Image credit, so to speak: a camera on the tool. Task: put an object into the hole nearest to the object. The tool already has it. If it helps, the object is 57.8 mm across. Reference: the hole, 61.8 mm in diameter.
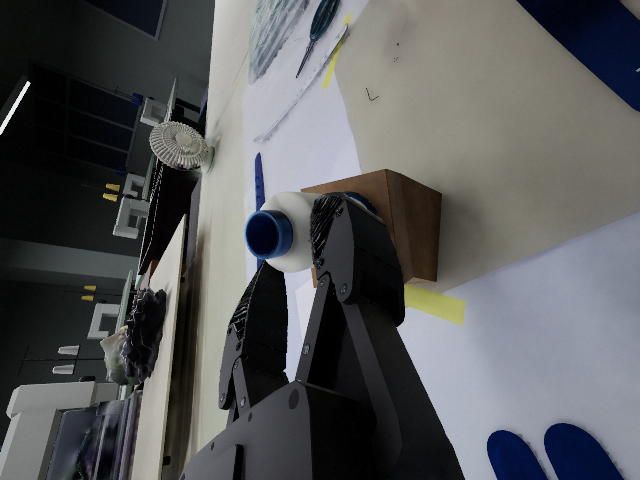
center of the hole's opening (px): (346, 226)
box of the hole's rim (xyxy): [317, 191, 379, 259]
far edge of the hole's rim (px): (318, 229)
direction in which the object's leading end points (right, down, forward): [0.53, -0.09, 0.84]
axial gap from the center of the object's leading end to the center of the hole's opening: 2.7 mm
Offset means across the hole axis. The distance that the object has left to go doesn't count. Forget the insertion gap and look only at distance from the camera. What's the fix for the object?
Move it away from the camera.
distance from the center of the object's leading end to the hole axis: 2.9 mm
